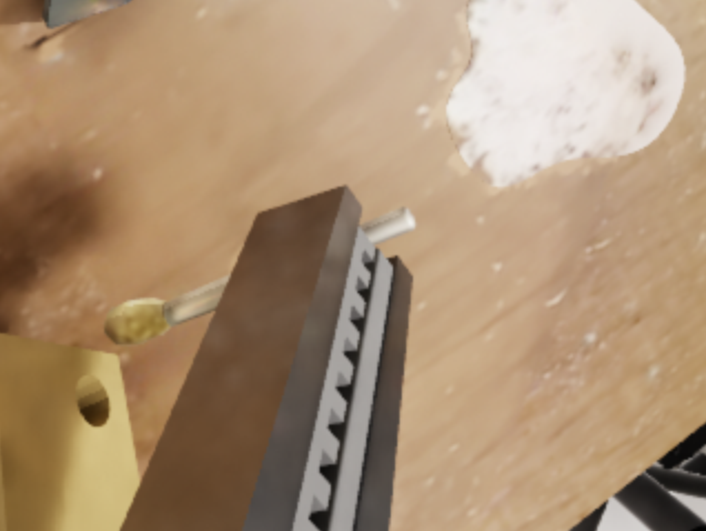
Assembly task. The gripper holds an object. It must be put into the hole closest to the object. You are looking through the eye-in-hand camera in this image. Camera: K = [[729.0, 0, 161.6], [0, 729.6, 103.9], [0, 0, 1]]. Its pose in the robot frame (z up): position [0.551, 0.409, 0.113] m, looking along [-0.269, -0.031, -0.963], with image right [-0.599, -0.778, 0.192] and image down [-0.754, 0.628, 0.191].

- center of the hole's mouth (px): (93, 400)
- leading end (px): (109, 331)
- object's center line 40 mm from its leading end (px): (366, 227)
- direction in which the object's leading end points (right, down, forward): [-0.77, 0.44, 0.46]
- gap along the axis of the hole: 1.6 mm
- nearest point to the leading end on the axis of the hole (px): (102, 396)
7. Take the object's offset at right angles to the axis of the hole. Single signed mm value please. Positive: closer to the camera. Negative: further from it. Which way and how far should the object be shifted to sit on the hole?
6.9
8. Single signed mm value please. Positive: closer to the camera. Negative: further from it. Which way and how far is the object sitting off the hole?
-6.9
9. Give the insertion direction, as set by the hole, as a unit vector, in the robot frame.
[0.00, 0.90, -0.43]
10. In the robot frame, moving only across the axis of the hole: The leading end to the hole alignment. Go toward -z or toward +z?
+z
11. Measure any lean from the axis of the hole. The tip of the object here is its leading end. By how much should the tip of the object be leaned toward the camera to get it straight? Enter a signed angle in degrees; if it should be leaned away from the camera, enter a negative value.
4°
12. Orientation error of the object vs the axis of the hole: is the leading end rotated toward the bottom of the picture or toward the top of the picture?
up
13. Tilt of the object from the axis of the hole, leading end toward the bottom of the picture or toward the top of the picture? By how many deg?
up, 3°
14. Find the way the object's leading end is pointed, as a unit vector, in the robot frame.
[0.00, 0.86, -0.51]
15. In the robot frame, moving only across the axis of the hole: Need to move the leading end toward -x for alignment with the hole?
yes
